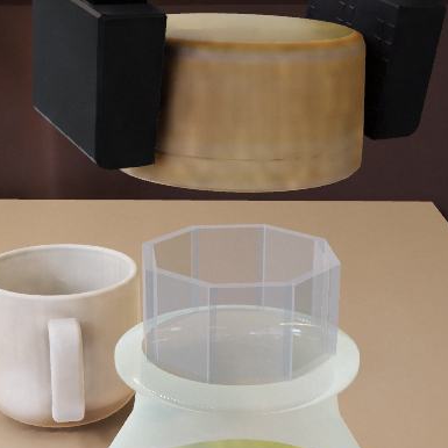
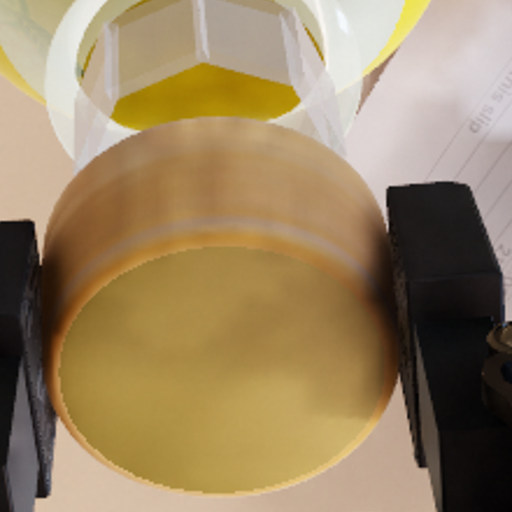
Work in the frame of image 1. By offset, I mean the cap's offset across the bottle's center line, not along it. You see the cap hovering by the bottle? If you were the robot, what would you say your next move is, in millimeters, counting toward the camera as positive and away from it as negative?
+1.7 mm

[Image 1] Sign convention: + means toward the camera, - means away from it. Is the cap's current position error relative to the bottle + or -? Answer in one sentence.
The error is -.

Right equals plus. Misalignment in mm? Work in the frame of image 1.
-0.9 mm

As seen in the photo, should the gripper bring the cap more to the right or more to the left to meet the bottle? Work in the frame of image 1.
It should bring it more to the right.
